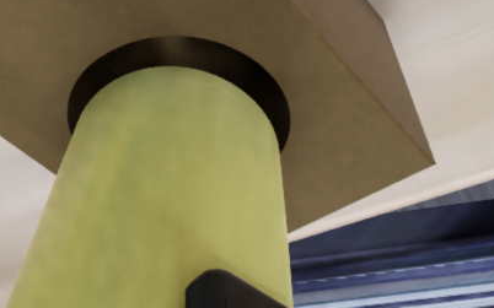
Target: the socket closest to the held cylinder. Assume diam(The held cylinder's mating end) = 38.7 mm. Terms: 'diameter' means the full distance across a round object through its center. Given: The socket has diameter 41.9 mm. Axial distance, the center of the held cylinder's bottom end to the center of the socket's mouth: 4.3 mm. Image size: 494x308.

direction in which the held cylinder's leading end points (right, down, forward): [0.05, -0.48, 0.88]

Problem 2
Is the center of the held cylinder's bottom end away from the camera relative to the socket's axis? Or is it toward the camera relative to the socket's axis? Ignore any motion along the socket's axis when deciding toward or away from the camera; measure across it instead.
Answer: away

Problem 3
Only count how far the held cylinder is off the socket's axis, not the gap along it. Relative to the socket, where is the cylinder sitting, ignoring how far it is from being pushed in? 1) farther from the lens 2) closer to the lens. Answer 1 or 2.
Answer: 1
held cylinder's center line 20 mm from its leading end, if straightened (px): (172, 244)
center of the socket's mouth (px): (179, 124)
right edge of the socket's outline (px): (290, 130)
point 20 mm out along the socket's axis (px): (175, 209)
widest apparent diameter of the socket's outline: 224 px
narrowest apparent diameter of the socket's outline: 159 px
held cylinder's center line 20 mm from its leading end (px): (167, 229)

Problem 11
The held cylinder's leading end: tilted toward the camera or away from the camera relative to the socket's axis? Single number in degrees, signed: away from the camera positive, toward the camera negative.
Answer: 10

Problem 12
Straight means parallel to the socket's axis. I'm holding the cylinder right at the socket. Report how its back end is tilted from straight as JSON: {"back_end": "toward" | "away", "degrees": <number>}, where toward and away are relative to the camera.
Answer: {"back_end": "toward", "degrees": 10}
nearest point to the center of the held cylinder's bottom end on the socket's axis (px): (178, 141)
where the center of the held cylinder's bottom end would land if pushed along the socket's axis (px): (177, 138)
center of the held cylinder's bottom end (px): (176, 154)
